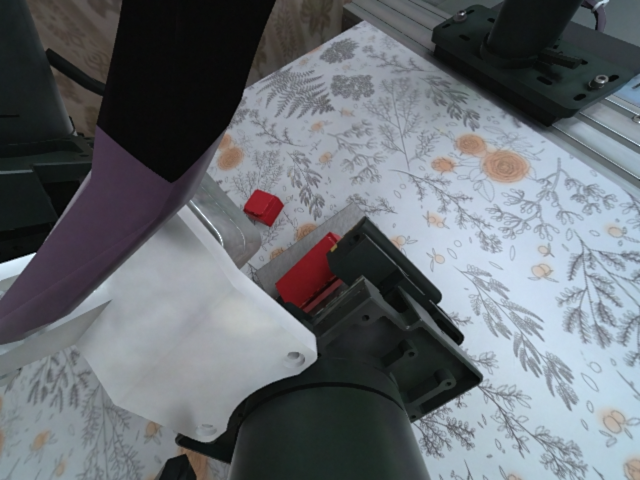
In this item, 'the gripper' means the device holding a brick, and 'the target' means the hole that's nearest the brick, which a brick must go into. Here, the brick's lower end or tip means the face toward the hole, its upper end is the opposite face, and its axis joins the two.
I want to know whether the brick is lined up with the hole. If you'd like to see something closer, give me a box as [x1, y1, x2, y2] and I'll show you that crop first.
[230, 220, 380, 370]
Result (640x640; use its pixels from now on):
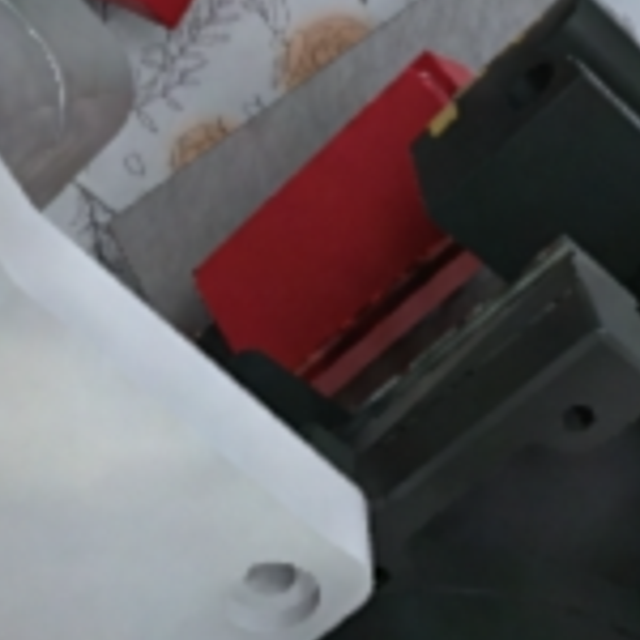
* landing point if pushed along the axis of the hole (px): (408, 245)
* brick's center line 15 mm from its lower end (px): (360, 232)
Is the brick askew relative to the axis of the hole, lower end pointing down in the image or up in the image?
up
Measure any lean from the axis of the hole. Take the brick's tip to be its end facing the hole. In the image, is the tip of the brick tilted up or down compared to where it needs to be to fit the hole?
up
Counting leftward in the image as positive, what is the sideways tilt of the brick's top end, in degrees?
14.2°
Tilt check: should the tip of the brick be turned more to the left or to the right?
left
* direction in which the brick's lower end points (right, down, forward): [0.44, 0.14, 0.89]
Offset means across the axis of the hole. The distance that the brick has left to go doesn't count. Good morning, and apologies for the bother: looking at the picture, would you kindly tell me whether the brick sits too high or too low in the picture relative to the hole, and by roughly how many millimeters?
Too low, by 2 mm
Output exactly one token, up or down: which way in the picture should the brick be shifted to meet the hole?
up
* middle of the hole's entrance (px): (409, 236)
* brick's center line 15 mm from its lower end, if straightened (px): (379, 214)
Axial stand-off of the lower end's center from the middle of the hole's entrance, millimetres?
Hard to tell at this size: roughly 0 to 15 mm. A closer look would settle it.
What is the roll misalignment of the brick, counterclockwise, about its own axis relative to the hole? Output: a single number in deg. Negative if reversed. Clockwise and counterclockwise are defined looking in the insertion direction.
0.5
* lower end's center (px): (395, 232)
